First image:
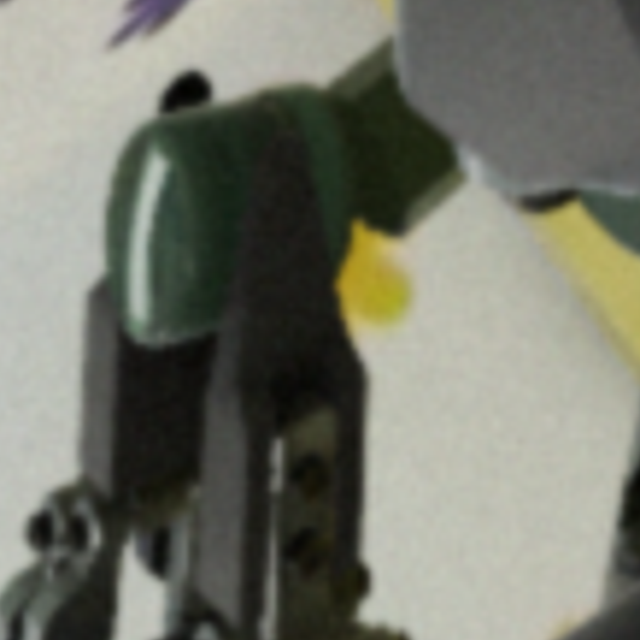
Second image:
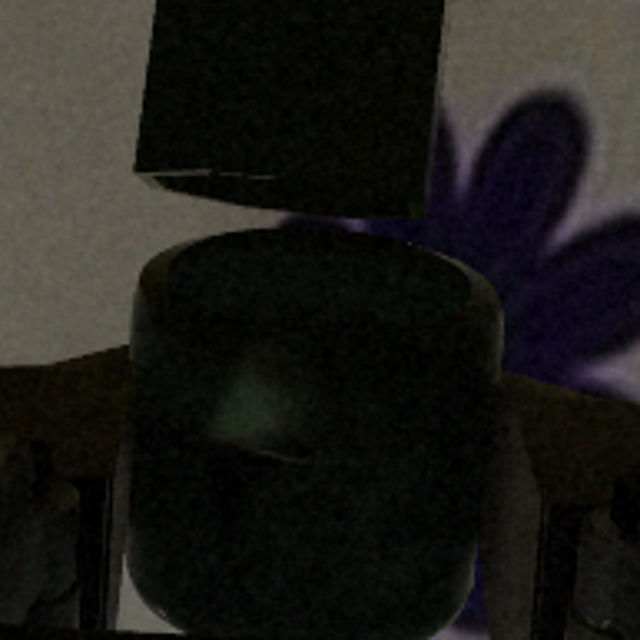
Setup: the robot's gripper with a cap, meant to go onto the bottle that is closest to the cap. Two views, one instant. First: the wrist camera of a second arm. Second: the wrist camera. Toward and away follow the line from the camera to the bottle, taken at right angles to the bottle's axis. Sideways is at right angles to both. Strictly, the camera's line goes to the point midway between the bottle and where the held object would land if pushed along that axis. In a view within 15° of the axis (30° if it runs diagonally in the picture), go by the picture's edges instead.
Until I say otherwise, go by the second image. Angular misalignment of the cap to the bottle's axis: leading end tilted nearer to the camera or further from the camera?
Nearer
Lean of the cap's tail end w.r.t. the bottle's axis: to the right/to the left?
Right
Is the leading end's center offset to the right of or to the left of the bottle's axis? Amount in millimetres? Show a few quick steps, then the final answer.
Leading end at (320, 277), bottle at (283, 196)
Gap along the axis ≈ 6.6 mm
Pushed straight on, it lands at (329, 201)
Its miss has a component of 46.6 px to the right
Scale that way ≈ 11.66 px/mm
Offset = 46.6 / 11.66 = 4.0 mm
Answer: 4.0 mm right
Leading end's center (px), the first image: (312, 188)
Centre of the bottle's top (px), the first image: (358, 165)
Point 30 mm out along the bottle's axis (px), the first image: (197, 298)
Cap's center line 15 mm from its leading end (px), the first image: (227, 210)
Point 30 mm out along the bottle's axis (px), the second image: (240, 550)
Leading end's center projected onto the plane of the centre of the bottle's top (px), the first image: (346, 161)
